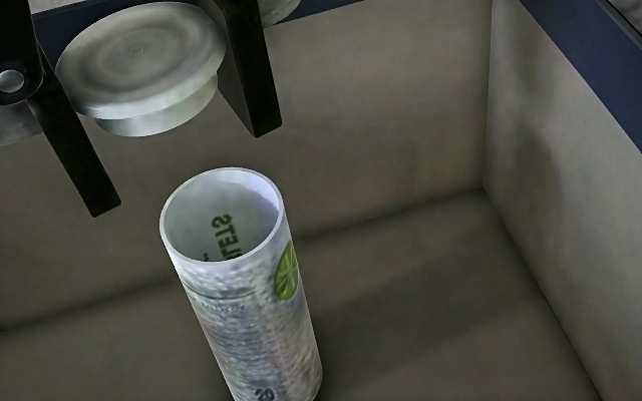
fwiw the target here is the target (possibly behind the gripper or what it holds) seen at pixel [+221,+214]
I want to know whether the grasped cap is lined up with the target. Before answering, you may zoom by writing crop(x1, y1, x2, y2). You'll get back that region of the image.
crop(0, 0, 400, 400)
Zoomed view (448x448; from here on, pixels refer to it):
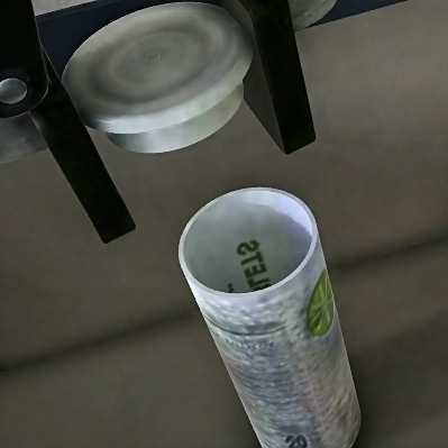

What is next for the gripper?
Tilt the grasped cap's top 4 degrees towards the camera, pivoting on its bottom. Move the grasped cap 4.9 mm right and 8.1 mm towards the camera. Then push it straight in.
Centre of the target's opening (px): (247, 239)
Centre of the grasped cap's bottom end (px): (172, 103)
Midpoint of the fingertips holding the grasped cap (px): (196, 165)
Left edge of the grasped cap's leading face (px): (102, 127)
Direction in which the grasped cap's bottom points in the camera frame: [0.17, 0.68, 0.72]
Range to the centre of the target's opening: 19.7 cm
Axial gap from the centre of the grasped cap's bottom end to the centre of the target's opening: 34.5 mm
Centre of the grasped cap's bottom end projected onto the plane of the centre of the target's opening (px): (216, 220)
